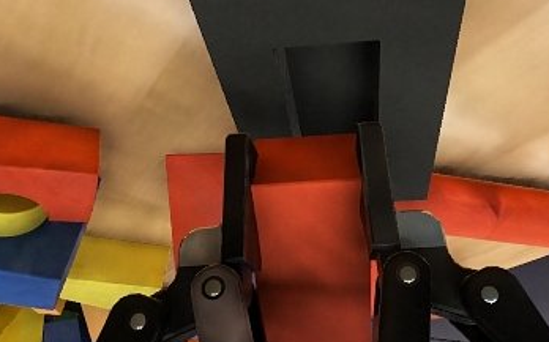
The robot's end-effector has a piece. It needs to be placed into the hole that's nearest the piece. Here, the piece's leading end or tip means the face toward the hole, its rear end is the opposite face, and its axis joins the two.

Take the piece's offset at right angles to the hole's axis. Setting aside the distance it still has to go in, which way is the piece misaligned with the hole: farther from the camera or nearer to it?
Farther
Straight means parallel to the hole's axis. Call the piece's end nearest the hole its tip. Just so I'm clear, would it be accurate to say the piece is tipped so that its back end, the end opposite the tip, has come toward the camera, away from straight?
Yes
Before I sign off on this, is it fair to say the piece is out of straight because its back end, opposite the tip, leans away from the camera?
No
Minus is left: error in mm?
-9.5 mm
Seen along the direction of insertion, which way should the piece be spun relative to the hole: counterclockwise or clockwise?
It should be spun counterclockwise.
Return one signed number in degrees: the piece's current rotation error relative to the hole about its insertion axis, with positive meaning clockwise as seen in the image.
3
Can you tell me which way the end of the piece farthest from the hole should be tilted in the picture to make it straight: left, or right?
Left
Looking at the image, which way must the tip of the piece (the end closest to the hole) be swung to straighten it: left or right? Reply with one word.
right
